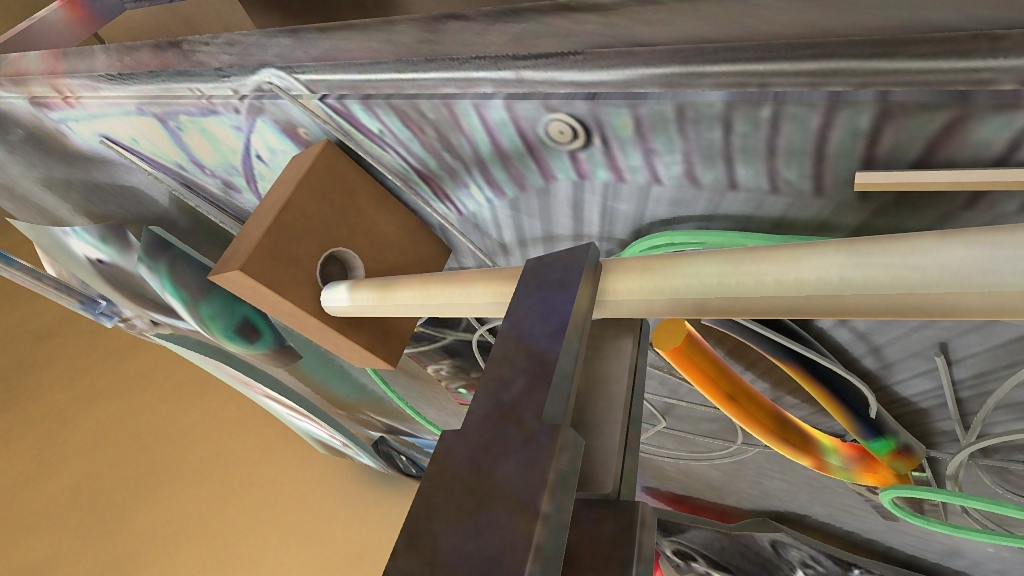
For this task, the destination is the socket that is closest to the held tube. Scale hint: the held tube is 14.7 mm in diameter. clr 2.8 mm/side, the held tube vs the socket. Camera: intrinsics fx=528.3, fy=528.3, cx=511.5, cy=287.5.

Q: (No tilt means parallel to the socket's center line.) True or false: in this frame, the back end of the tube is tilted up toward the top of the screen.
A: False
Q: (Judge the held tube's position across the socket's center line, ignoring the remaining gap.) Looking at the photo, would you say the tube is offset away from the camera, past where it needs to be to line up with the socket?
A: No
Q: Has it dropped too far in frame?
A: Yes
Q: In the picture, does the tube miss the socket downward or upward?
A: It misses downward in the picture.
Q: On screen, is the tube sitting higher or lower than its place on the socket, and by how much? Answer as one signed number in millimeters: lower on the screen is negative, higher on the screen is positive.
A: -10.2 mm
